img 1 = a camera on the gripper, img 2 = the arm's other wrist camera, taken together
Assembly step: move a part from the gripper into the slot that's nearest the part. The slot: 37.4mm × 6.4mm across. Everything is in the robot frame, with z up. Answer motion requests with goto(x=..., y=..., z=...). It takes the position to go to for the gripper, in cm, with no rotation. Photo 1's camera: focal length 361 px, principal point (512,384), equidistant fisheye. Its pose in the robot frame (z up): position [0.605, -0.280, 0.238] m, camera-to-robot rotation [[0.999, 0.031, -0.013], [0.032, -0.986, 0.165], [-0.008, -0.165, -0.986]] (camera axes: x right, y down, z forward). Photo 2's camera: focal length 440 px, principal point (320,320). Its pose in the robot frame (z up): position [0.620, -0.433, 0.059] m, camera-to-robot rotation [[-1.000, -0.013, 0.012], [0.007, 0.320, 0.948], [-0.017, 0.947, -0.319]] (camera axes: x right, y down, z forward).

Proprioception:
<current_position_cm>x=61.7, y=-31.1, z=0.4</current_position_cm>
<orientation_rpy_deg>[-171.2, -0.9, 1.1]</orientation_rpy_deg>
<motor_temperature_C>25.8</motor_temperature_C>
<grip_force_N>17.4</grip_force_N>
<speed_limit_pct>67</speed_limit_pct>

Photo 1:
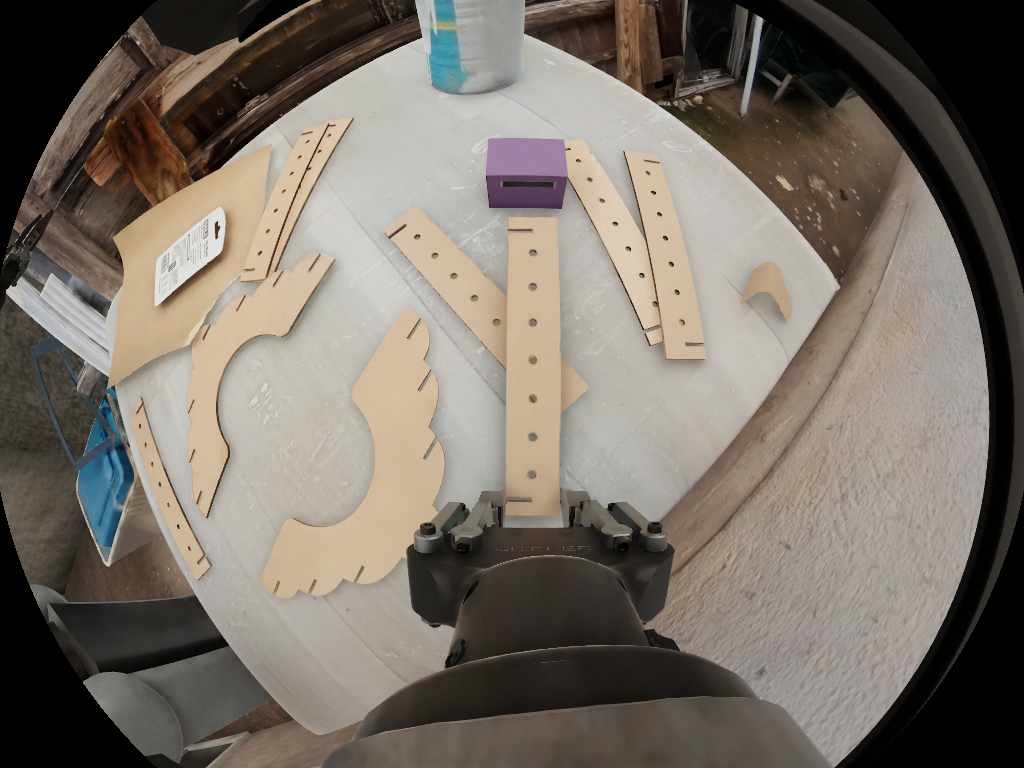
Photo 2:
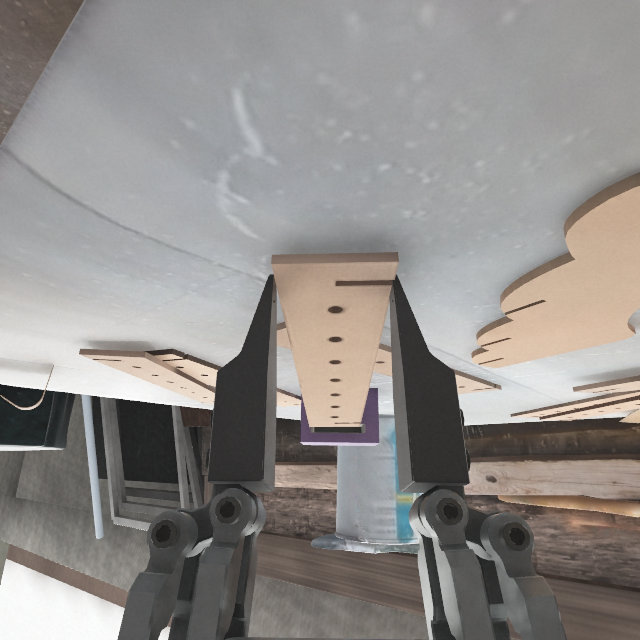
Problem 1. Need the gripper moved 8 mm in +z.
goto(x=61.7, y=-31.1, z=1.2)
